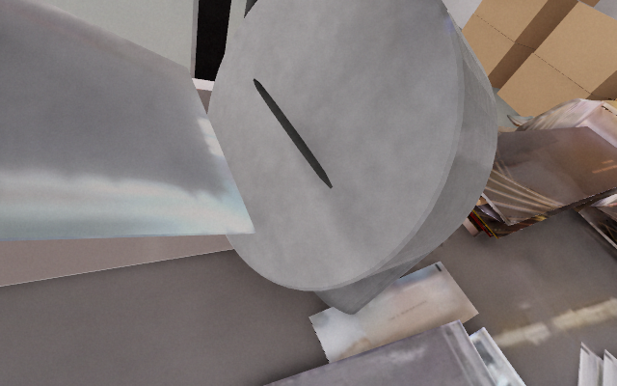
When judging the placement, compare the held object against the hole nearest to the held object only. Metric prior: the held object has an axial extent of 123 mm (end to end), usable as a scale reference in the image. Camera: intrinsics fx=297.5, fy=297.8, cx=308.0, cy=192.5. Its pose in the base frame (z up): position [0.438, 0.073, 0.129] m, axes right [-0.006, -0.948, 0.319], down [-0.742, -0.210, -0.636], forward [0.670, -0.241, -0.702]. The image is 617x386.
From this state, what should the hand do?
Tilt the held object's rear end 5° toward the bottom of the picture and 4° away from the viewer, pivoting on its leading end. Move the held object 7 mm toward the top of the picture and 6 mm away from the viewer. Then guide it straight in.
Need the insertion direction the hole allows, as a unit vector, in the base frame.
[0.49, -0.81, -0.33]
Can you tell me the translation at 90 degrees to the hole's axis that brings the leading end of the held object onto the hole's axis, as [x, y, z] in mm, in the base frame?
[7.8, 3.7, 2.4]
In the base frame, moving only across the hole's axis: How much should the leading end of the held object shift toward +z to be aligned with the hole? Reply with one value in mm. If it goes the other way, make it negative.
+2
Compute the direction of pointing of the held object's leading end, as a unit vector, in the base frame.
[0.47, -0.77, -0.43]
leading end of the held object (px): x=215, y=138
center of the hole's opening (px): x=287, y=126
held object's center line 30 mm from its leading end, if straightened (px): x=30, y=105
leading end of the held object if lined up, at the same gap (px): x=207, y=105
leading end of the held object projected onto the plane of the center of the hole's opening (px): x=297, y=153
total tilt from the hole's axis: 6°
